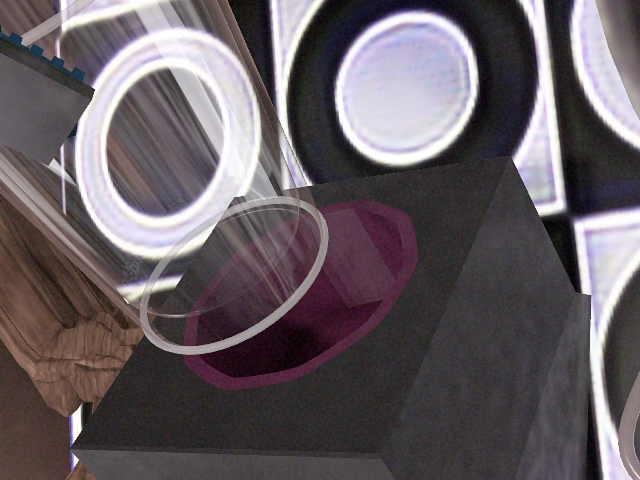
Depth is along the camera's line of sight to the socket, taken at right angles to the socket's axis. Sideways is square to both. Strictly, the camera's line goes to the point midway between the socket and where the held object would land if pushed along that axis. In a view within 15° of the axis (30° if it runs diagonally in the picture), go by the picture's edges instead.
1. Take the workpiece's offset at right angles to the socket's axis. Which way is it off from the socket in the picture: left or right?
Left
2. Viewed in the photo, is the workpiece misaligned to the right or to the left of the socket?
Left
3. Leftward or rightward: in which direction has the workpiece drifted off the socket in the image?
Leftward
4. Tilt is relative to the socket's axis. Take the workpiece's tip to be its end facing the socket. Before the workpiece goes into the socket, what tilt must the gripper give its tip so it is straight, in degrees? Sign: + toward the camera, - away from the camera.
+4°
